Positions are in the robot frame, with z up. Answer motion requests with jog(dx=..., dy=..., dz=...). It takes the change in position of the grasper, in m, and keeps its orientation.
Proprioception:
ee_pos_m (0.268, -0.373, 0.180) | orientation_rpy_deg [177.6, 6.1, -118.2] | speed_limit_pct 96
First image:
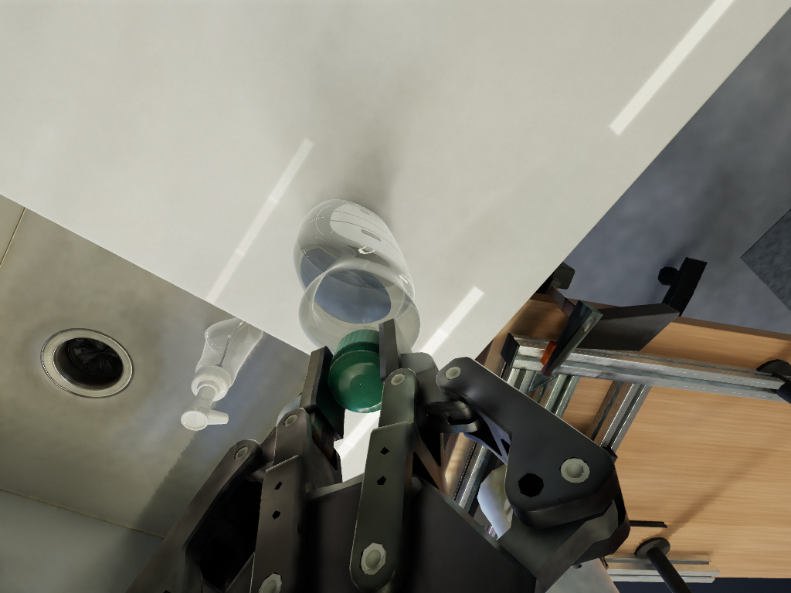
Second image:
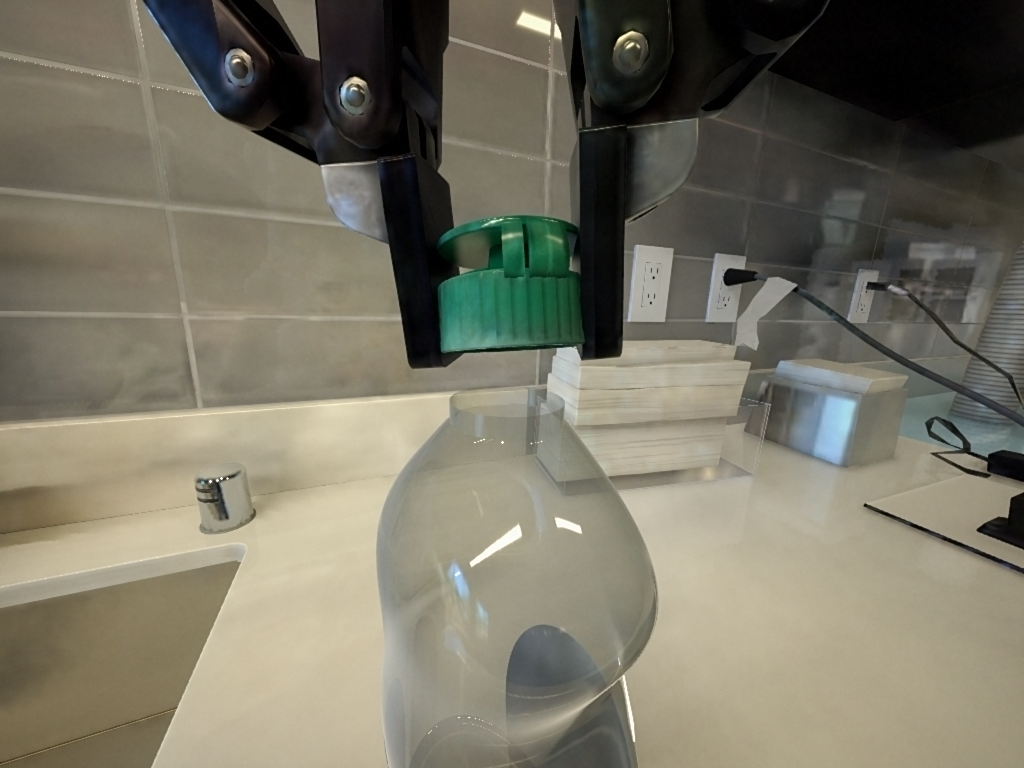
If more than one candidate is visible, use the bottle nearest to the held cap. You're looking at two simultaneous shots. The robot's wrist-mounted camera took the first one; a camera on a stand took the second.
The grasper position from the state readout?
(0.268, -0.373, 0.180)

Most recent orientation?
[177.6, 6.1, -118.2]
